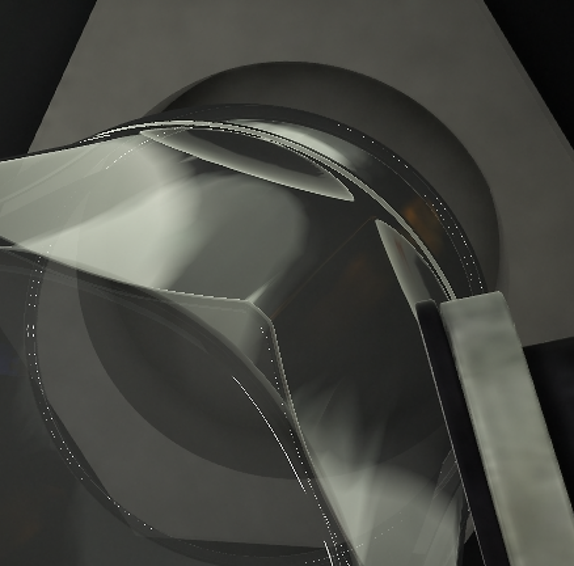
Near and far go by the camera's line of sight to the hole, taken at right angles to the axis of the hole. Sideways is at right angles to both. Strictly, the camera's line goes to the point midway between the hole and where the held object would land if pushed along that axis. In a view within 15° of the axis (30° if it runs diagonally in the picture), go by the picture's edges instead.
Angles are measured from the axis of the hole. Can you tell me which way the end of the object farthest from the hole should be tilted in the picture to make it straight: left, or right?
Right
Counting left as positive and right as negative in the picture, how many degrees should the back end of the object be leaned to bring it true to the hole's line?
-4°
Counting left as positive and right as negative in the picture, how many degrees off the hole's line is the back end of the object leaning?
4°
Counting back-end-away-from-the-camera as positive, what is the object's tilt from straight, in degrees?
-6 degrees
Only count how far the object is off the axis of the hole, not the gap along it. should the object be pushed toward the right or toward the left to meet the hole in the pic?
toward the right
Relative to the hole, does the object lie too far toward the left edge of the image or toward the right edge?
It lies too far toward the left edge.
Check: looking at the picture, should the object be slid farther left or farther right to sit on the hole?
Farther right
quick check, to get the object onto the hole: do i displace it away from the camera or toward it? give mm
toward the camera, 4 mm
